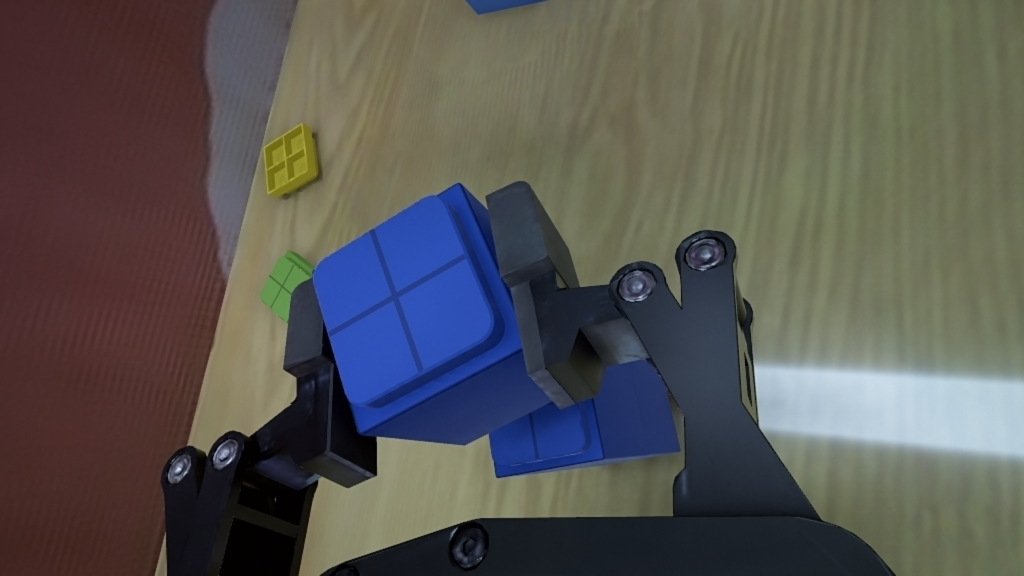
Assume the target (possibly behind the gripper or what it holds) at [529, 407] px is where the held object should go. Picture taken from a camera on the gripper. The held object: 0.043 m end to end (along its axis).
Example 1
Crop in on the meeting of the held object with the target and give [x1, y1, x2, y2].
[210, 146, 640, 576]
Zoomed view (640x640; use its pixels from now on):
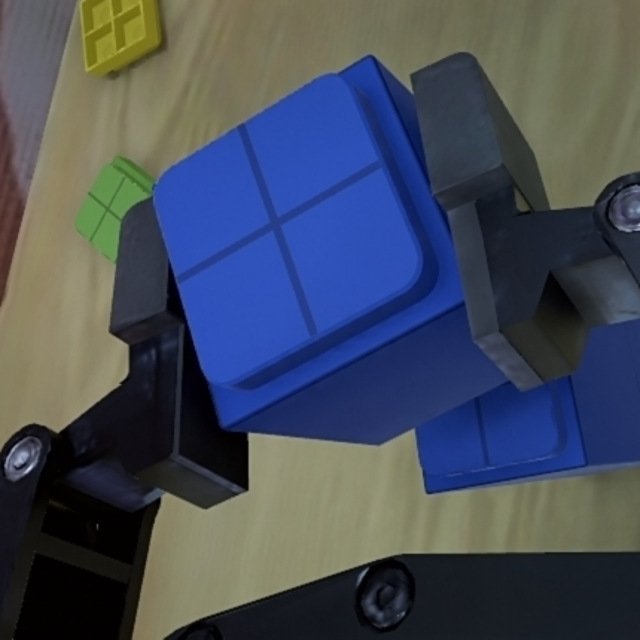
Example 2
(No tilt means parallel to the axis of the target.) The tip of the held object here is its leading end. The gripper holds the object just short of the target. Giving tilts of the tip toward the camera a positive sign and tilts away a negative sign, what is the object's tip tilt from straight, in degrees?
-7°
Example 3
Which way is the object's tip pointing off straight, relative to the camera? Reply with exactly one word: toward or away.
away
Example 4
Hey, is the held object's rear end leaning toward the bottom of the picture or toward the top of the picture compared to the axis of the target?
up
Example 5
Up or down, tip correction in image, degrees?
Up 5°
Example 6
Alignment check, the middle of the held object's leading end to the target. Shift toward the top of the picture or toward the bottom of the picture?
down
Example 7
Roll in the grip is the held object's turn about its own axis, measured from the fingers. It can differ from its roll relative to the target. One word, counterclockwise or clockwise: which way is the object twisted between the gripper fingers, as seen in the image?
counterclockwise
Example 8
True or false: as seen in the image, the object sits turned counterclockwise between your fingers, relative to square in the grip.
True
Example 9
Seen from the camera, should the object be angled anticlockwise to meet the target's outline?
No
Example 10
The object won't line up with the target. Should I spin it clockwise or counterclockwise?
Spin it 15° clockwise.
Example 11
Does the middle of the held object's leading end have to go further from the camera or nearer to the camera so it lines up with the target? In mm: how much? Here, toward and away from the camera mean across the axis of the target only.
4.4 mm further
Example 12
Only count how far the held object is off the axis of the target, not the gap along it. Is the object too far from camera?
No
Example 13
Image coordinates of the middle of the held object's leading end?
(430, 300)
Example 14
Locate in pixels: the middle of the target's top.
(474, 388)
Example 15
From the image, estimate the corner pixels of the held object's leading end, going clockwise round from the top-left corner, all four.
(307, 258), (482, 160), (571, 349), (375, 447)
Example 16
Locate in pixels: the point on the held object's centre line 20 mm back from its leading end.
(371, 271)
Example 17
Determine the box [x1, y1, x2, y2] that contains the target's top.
[398, 294, 561, 481]
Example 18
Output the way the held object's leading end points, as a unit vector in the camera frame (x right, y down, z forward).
[0.35, 0.27, 0.89]
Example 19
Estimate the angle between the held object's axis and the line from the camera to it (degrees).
25
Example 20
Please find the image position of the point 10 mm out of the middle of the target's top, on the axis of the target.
(446, 386)
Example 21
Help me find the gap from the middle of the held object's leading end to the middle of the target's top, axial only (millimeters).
26.9
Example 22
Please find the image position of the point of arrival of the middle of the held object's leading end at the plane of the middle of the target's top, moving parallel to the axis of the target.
(508, 319)
